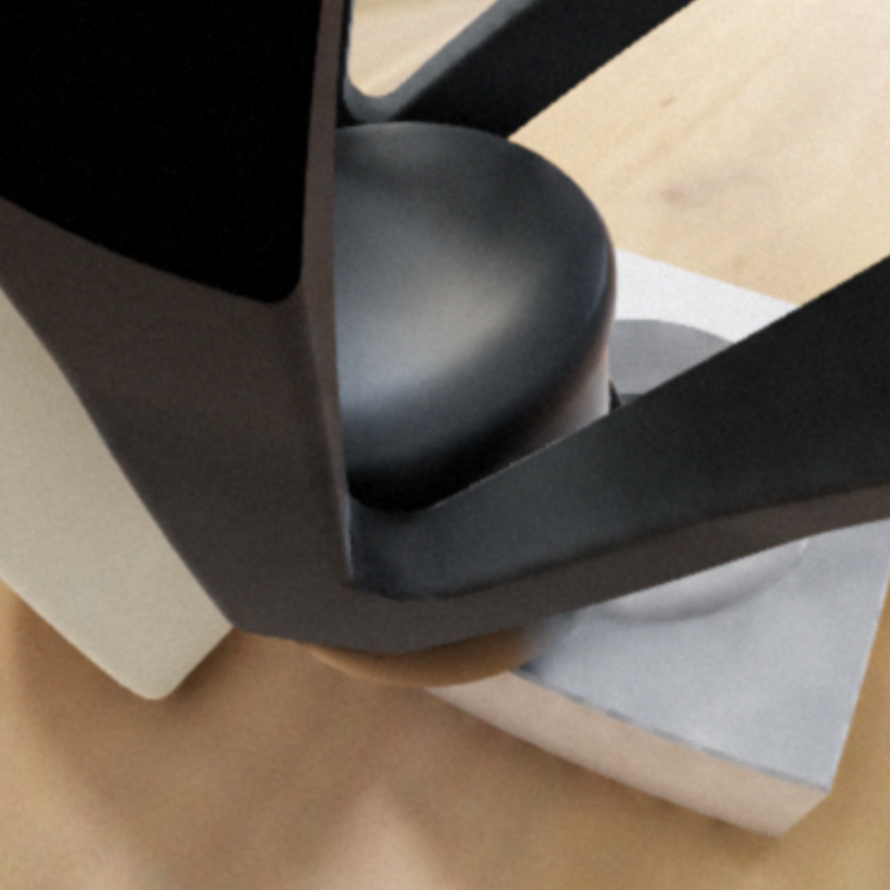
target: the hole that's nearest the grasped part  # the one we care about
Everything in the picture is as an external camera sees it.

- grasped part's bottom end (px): x=430, y=498
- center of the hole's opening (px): x=642, y=448
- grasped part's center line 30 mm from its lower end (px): x=374, y=287
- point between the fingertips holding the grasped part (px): x=305, y=385
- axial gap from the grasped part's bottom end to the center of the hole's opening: 3.6 mm
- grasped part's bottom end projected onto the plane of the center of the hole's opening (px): x=436, y=516
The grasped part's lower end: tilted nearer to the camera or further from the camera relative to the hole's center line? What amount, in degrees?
further, 0.1 degrees
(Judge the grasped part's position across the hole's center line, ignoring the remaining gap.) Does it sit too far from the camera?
No.
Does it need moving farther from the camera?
Yes.
